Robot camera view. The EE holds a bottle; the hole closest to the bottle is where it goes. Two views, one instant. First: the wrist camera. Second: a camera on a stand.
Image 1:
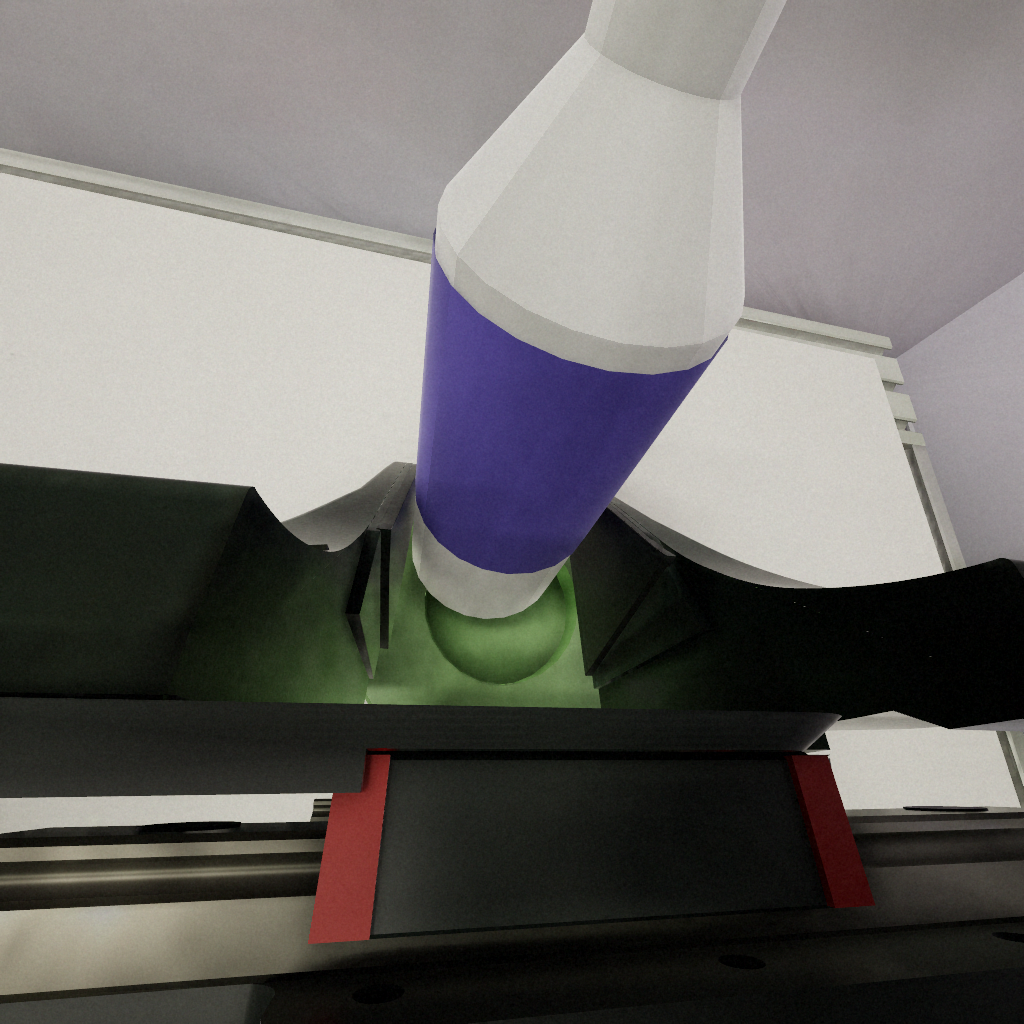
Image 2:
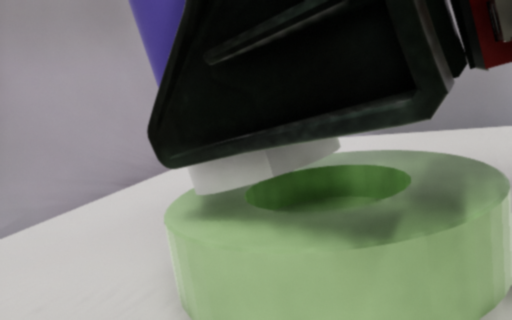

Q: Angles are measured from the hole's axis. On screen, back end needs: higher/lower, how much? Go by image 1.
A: Lower, 11.4°

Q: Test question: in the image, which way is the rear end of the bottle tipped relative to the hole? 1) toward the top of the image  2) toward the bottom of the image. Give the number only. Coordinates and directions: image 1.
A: 1

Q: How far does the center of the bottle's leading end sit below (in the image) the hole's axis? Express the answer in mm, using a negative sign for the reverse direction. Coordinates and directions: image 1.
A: -16.4

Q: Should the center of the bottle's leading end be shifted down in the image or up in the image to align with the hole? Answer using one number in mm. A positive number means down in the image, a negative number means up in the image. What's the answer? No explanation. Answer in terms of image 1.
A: +16.4

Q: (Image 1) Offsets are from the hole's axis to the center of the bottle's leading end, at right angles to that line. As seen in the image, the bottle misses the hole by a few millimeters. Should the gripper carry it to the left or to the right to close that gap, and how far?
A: To the right, 8.0 mm

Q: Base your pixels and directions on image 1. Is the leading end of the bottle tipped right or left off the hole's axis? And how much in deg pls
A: Left, 0.9°
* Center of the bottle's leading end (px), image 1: (485, 548)
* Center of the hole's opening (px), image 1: (503, 601)
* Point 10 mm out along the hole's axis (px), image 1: (509, 596)
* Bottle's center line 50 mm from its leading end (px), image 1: (518, 458)
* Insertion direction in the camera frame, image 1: [-0.21, 0.35, 0.91]
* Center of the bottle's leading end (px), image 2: (267, 168)
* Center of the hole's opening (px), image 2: (324, 184)
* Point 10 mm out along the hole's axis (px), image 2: (321, 155)
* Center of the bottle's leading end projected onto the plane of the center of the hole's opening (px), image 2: (270, 192)
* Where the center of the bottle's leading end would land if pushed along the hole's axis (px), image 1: (481, 555)

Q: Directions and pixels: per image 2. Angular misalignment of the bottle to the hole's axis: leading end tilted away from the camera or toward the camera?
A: Toward

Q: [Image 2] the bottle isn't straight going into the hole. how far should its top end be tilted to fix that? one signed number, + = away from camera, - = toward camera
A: -5.0°

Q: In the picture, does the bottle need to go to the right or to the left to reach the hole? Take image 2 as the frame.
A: It needs to go to the right.

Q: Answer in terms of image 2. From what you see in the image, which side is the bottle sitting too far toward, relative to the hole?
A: The left
